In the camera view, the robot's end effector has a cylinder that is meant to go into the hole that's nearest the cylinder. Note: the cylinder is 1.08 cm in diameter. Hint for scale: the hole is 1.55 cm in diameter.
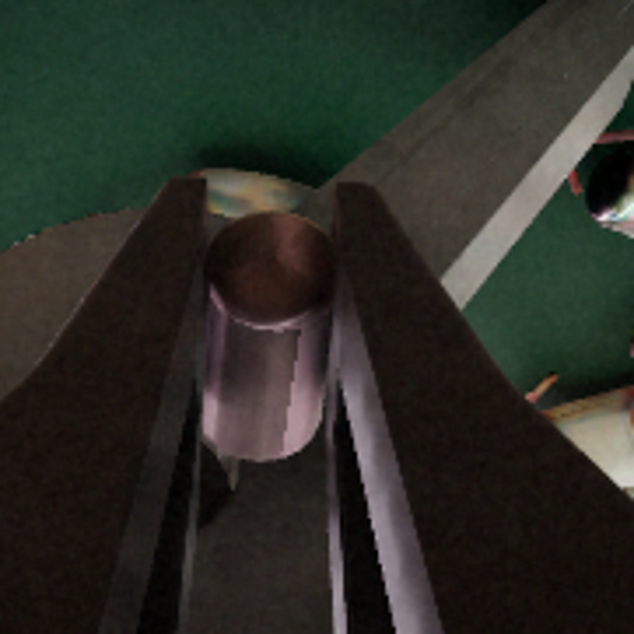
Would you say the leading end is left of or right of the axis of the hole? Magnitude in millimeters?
right, 8.6 mm

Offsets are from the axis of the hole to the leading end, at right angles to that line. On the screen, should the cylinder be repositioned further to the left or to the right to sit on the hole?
It should be repositioned further to the left.

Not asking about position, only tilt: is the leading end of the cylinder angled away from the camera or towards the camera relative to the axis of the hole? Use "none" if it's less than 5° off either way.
towards
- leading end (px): [256, 406]
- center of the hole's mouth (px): [154, 455]
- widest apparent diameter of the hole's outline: 175 px
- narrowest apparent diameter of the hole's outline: 168 px
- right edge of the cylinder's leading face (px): [321, 412]
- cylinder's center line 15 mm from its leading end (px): [271, 290]
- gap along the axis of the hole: 12.7 mm
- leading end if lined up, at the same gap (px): [156, 392]
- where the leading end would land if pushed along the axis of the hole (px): [248, 469]
